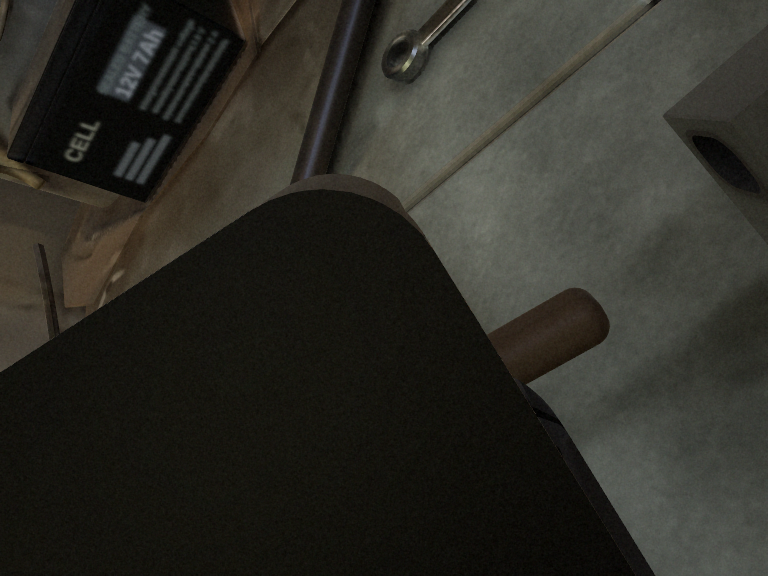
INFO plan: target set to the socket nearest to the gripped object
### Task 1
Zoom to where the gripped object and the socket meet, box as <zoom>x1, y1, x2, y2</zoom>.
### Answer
<zoom>418, 100, 768, 450</zoom>
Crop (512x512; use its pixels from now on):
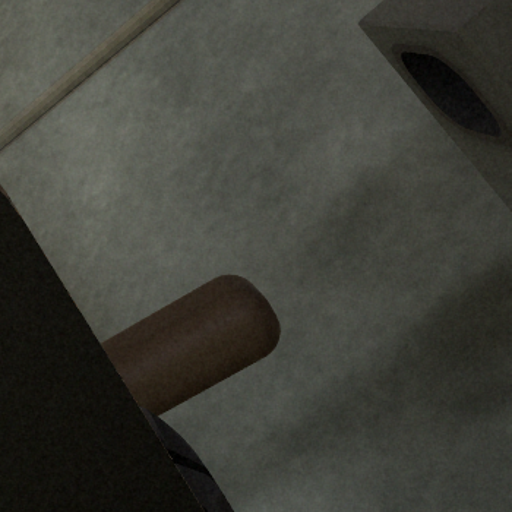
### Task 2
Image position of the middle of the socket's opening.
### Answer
[449, 93]
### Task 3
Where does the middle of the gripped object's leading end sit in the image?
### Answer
[266, 301]
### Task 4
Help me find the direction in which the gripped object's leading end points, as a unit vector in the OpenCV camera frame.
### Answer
[0.84, -0.51, -0.17]
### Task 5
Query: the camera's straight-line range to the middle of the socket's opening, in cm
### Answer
12.8 cm
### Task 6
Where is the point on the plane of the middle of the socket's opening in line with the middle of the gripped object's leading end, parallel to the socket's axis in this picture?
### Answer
[461, 144]
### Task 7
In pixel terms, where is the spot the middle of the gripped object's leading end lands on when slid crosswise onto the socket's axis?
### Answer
[235, 268]
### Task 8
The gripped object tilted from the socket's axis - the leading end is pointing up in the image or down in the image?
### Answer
Down
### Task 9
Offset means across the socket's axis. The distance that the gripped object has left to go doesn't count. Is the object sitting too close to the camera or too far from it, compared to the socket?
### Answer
Too far
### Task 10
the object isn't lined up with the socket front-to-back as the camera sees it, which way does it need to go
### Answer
forward, toward the camera
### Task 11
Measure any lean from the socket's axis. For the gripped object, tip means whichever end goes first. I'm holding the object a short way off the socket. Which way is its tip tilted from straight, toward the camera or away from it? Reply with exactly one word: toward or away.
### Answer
away
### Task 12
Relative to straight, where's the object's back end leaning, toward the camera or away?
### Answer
It's leaning toward the camera.
